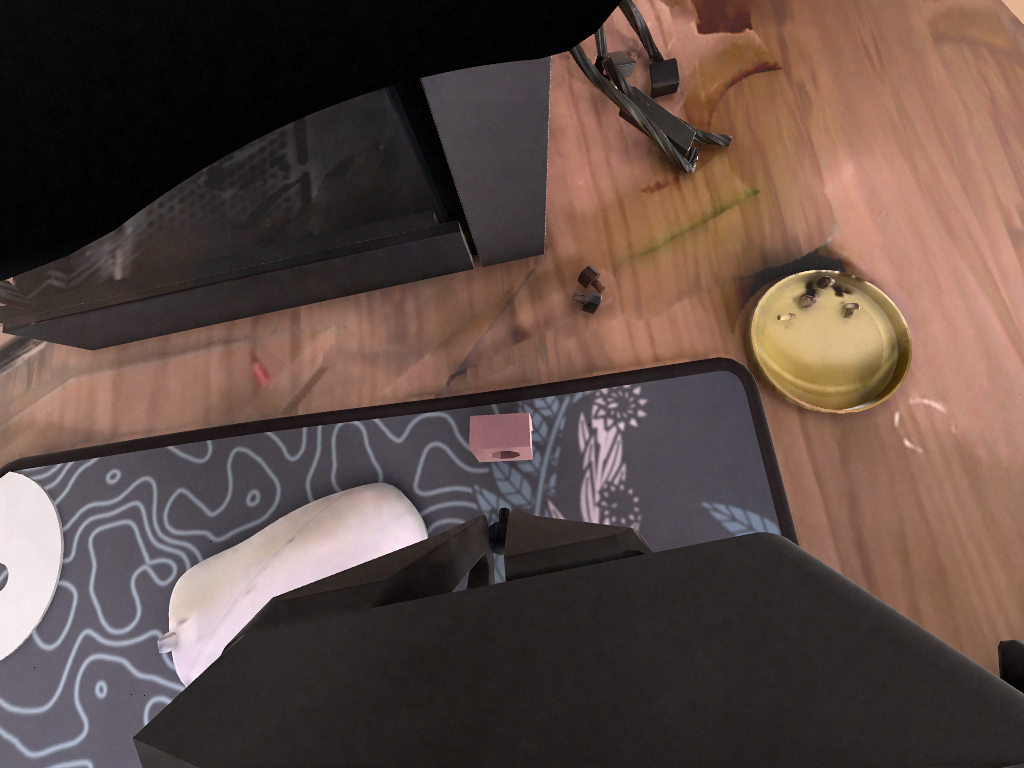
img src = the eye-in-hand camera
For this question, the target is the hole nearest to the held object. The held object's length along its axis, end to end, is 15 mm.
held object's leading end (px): (504, 510)
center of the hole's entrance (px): (504, 455)
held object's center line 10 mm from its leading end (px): (503, 537)
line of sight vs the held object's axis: 60.1°
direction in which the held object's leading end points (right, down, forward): [0.03, -0.63, 0.78]
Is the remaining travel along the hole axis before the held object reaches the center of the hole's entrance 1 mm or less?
no
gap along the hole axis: 18.5 mm
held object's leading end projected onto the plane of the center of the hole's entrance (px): (503, 460)
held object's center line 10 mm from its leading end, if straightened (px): (505, 540)
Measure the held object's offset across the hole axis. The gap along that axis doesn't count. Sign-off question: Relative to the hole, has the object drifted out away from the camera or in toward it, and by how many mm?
Out away from the camera, 7.8 mm
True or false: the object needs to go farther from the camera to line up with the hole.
False
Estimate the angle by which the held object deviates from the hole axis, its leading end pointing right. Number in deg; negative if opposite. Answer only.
3.8
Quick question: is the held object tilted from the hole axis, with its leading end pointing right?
yes
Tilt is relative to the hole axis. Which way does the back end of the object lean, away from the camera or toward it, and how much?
Toward the camera, 24.3 degrees.
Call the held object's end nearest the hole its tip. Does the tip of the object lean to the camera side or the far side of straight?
It leans to the far side, by 24.3°.
